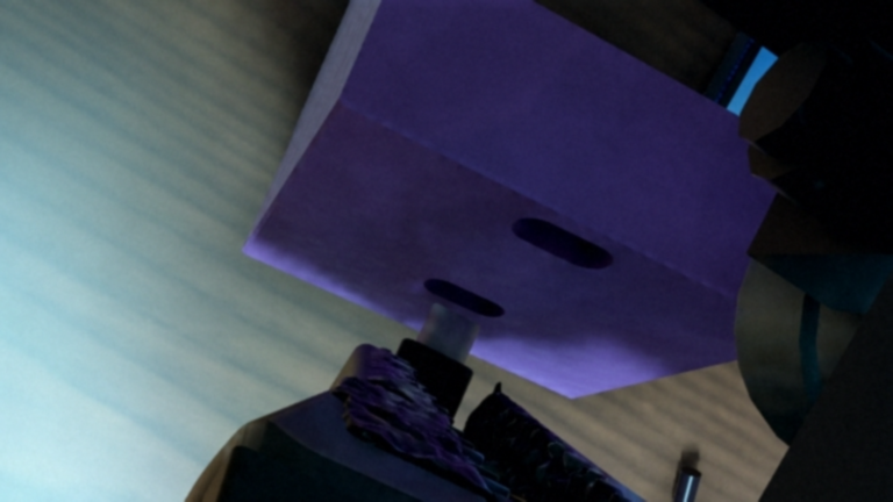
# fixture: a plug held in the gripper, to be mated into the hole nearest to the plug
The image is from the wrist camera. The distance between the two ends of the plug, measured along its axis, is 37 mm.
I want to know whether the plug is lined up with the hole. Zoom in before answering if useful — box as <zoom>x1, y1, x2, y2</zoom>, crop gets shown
<zoom>390, 220, 550, 380</zoom>
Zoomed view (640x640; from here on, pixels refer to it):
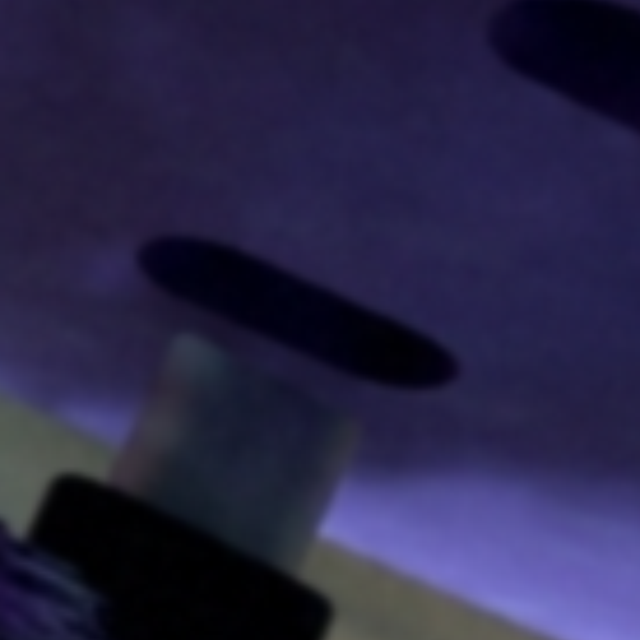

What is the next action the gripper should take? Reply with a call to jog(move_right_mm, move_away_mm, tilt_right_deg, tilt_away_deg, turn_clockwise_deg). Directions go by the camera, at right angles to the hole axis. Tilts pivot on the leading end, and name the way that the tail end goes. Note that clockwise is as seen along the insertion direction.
jog(0.2, -2.3, 6, -8, 0)

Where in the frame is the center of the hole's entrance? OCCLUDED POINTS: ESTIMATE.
(297, 314)

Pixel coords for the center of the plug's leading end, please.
(270, 380)

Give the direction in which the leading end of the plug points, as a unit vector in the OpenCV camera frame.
[0.41, -0.88, 0.24]

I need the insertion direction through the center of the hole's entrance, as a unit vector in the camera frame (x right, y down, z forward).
[0.31, -0.87, 0.38]

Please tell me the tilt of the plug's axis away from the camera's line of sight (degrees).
79°

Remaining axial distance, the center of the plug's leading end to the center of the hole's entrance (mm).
2 mm

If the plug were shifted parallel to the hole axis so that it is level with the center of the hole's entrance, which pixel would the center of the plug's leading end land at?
(287, 332)

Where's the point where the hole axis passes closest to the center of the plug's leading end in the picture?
(280, 363)

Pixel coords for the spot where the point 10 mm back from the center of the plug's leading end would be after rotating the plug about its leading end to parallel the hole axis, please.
(188, 624)
